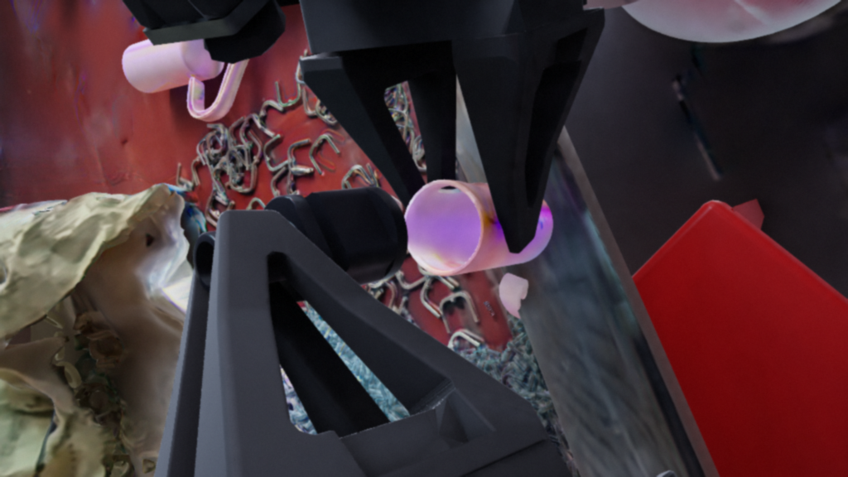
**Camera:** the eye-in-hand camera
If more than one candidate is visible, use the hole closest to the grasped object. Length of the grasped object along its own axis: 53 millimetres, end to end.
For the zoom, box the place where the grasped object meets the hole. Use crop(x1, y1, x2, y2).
crop(160, 40, 550, 430)
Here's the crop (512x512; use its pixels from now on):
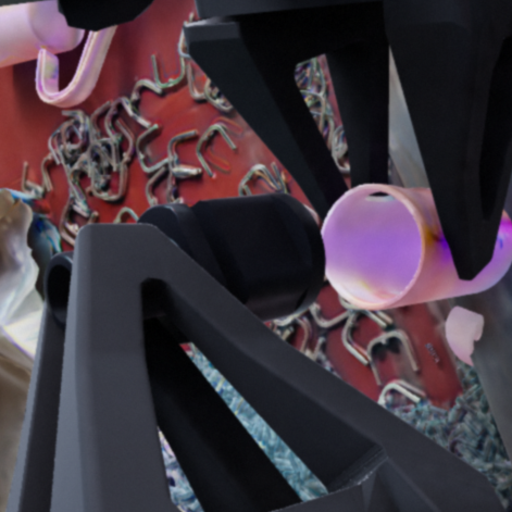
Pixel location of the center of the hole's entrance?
(369,247)
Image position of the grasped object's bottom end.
(283,253)
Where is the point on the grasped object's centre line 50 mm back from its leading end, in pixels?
(77,291)
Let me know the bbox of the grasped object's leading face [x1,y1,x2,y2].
[241, 192, 328, 314]
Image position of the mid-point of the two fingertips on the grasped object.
(99,254)
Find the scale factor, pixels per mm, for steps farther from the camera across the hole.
3.5
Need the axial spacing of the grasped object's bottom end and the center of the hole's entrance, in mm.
27.6 mm
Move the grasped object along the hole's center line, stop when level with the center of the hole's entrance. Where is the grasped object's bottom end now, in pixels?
(350,250)
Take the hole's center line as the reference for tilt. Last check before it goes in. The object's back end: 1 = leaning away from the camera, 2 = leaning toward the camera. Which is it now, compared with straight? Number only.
1
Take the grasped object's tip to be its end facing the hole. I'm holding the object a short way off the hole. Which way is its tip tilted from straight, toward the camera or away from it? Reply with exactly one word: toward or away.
toward
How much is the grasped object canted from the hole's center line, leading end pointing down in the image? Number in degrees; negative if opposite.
-6
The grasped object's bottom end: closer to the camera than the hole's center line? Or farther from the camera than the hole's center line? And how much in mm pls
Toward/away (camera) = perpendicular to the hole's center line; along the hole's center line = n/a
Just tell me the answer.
Farther, 5.7 mm
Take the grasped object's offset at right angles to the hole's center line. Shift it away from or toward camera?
Toward
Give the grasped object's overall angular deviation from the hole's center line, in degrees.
10°
